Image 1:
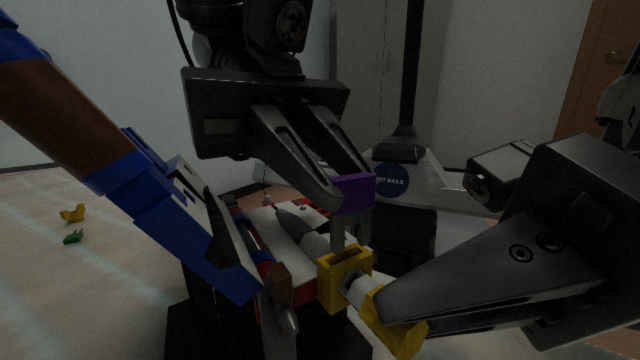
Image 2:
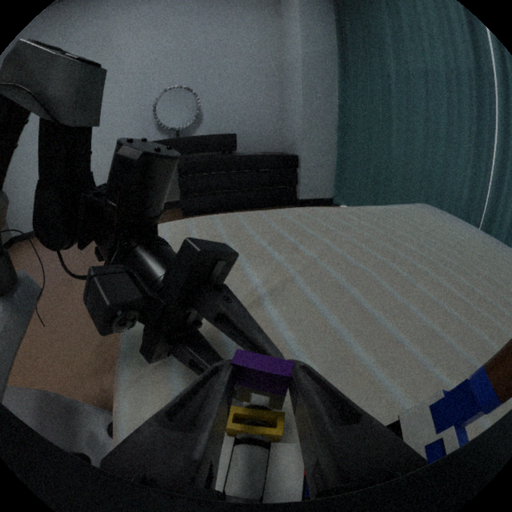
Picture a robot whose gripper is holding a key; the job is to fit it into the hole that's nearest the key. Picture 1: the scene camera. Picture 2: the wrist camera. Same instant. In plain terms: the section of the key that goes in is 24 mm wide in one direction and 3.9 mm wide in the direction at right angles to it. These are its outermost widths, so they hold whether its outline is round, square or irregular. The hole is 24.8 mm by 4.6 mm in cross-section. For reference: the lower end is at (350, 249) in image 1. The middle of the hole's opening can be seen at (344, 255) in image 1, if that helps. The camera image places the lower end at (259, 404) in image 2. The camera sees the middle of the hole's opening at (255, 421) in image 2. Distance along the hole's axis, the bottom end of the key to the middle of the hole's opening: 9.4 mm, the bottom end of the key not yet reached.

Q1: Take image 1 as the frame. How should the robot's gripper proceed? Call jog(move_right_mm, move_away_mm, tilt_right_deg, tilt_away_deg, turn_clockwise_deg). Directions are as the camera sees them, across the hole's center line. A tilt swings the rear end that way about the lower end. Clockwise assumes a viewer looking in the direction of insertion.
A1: jog(-3.3, 6.6, 0, 1, -8)

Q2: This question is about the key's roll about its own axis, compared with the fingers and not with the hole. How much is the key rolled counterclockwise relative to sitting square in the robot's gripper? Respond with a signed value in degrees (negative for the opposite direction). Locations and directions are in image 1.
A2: -15
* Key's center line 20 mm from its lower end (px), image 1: (351, 216)
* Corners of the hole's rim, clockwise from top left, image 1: (324, 260), (356, 246), (363, 251), (330, 266)
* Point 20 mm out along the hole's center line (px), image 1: (345, 226)
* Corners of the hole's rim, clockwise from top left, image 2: (234, 412), (278, 418), (276, 428), (231, 422)
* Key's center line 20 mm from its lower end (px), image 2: (261, 388)
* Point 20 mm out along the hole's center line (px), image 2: (254, 408)
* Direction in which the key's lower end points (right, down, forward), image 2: [-0.01, 0.88, 0.48]
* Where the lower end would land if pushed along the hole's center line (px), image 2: (259, 410)
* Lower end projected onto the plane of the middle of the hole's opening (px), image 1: (350, 263)

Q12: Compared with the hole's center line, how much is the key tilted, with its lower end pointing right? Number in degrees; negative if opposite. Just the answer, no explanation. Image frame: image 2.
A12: -1
